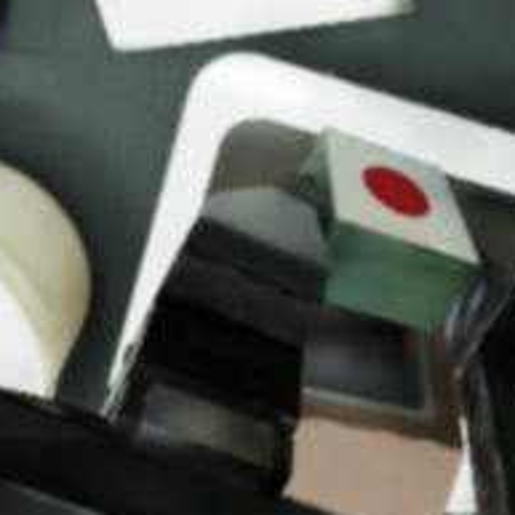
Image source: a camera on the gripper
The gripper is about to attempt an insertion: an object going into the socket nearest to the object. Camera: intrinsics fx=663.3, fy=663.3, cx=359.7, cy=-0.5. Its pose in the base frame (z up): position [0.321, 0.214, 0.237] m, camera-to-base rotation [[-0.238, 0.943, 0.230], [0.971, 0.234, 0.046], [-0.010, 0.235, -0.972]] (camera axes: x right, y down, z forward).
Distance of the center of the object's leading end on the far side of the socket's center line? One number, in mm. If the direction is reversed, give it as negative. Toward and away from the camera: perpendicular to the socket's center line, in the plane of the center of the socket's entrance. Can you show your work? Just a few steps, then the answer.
Leading end at [357, 257], socket at [352, 338]
Gap along the axis ≈ 30.6 mm
Pushed straight in, it lands at [329, 357]
Its miss has a component of 24.7 px nearer to the camera
Scale that way ≈ 2.7 px/mm
Offset = 24.7 / 2.7 = 9.1 mm
Answer: -9.1
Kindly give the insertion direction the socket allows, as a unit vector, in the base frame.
[1.00, 0.00, 0.00]
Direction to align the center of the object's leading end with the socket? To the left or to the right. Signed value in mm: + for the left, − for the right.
-4.5
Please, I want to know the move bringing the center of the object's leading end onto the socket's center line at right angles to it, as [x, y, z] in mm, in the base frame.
[0.0, 5.9, -8.3]
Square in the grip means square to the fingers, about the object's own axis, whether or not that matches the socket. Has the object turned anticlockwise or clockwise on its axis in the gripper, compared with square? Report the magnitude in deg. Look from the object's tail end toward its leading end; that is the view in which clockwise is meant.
9° anticlockwise
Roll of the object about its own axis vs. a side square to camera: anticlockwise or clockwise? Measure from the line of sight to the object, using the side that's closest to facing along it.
anticlockwise
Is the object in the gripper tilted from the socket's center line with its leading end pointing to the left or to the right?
left
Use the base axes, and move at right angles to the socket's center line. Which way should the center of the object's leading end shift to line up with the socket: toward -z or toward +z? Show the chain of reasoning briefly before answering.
Move to the right ≈ 4.5 mm, along [0.00, 0.99, 0.16]
Move further from the camera ≈ 9.1 mm, along [0.00, 0.16, -0.99]
z: 4.5 × 0.16 + 9.1 × -0.99 = -8.3 mm
Answer: -z
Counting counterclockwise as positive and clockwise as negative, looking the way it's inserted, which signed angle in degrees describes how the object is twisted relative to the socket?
9°
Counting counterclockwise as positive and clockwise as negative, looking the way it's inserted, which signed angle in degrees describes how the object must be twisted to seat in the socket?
-9°
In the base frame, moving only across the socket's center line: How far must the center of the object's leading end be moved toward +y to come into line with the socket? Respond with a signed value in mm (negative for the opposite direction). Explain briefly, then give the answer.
Move to the right ≈ 4.5 mm, along [0.00, 0.99, 0.16]
Move further from the camera ≈ 9.1 mm, along [0.00, 0.16, -0.99]
y: 4.5 × 0.99 + 9.1 × 0.16 = 5.9 mm
Answer: 5.9
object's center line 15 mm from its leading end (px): [384, 211]
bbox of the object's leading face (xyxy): [287, 188, 438, 338]
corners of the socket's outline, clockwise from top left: [292, 278], [414, 305], [425, 411], [275, 380]
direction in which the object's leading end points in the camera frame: [-0.44, 0.86, 0.26]
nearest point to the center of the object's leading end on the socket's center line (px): [379, 243]
